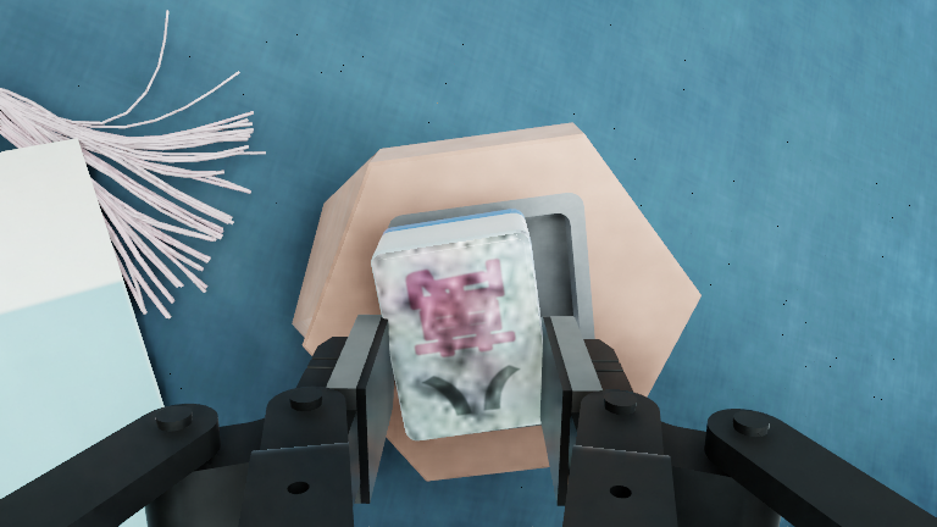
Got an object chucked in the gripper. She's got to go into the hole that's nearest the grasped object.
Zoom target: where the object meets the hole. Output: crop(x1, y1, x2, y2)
crop(270, 40, 730, 500)
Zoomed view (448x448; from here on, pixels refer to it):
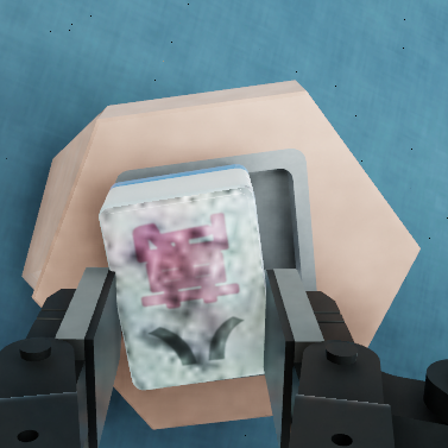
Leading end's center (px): x=191, y=259
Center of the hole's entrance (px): x=223, y=274
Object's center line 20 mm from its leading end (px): x=190, y=291
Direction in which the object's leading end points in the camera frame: [0.01, -0.29, 0.96]
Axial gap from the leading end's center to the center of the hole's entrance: 2.0 mm
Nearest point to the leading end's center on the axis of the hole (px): x=223, y=277
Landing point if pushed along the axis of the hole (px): x=191, y=256
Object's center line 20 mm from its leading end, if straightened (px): x=190, y=292
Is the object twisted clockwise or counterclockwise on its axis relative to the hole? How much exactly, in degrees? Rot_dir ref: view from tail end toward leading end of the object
Counterclockwise, 1.1°
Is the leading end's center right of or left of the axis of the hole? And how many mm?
Left, 7.7 mm
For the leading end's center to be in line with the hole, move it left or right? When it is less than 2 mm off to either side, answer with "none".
Right
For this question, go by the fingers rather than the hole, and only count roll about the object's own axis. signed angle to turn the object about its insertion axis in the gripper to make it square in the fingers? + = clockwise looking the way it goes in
+9.3°
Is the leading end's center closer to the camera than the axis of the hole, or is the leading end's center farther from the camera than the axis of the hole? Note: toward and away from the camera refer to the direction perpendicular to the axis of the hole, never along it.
Closer
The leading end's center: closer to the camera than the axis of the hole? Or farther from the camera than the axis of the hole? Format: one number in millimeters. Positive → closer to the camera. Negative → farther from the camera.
4.9
